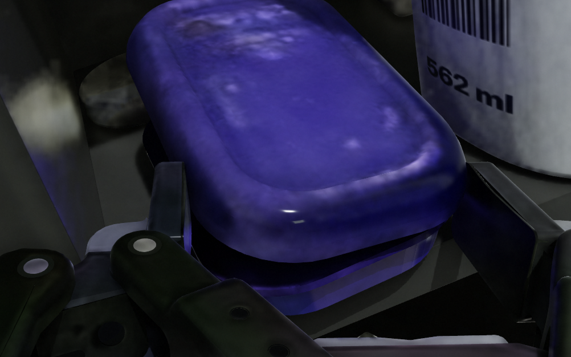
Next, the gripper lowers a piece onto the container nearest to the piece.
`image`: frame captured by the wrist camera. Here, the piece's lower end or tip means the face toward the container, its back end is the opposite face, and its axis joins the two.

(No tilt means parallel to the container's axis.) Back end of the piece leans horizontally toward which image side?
Right
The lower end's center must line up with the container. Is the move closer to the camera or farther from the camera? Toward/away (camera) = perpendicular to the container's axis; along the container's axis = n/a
Farther
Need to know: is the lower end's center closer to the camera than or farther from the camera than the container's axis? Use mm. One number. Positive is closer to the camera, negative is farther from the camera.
4.0
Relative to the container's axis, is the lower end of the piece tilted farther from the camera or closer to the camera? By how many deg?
Farther, 8°
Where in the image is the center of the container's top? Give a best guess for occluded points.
[276, 149]
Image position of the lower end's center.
[277, 105]
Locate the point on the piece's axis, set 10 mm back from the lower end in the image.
[280, 76]
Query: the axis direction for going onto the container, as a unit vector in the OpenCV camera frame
[0.24, 0.81, 0.54]
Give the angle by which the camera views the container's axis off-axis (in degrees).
55°
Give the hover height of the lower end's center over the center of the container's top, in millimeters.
17.9 mm
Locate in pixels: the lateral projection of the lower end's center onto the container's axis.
[265, 100]
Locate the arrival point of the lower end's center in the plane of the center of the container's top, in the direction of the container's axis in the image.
[288, 154]
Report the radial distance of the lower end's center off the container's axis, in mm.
5.1 mm
